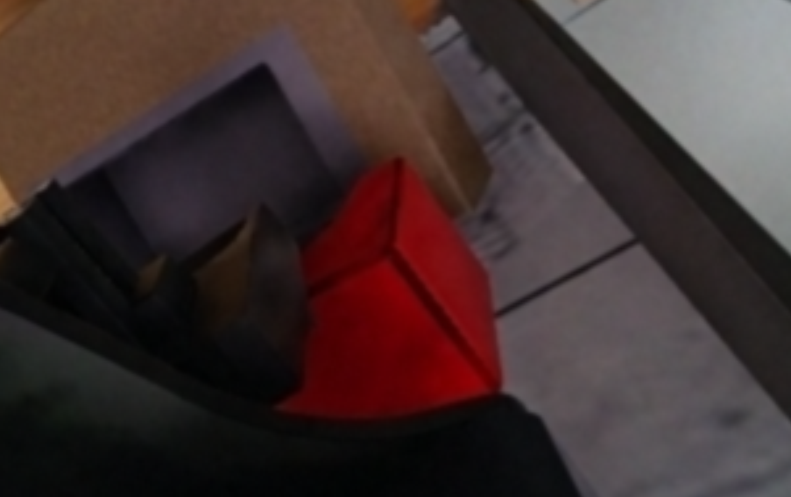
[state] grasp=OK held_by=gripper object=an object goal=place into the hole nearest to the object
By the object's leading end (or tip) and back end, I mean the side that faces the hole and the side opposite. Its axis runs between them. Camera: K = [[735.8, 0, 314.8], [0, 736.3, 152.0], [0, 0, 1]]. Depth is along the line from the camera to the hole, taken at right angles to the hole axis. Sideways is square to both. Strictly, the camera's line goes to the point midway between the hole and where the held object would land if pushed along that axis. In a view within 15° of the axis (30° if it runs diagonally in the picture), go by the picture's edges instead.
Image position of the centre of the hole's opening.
[191, 199]
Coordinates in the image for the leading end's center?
[309, 291]
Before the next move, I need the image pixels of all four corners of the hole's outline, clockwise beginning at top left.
[56, 191], [265, 59], [352, 209], [132, 312]
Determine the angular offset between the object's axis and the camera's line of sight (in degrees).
36 degrees
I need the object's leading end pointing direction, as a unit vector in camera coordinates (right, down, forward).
[0.14, -0.42, 0.90]
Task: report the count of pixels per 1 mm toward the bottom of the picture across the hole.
4.6
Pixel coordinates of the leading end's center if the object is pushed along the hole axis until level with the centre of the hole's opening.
[336, 257]
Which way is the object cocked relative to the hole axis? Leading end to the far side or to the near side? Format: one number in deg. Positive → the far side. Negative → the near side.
+5
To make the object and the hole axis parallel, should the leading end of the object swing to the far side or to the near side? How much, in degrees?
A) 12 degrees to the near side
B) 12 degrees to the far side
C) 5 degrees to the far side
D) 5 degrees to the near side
D
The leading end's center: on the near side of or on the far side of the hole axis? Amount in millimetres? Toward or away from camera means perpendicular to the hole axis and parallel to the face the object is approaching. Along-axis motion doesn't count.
Near side, 17 mm
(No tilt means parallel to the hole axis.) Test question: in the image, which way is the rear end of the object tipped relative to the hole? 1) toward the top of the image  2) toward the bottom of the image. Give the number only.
2
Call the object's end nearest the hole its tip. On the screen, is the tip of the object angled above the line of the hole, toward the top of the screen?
Yes
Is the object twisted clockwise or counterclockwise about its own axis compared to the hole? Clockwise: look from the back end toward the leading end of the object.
Counterclockwise
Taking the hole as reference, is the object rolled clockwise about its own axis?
No
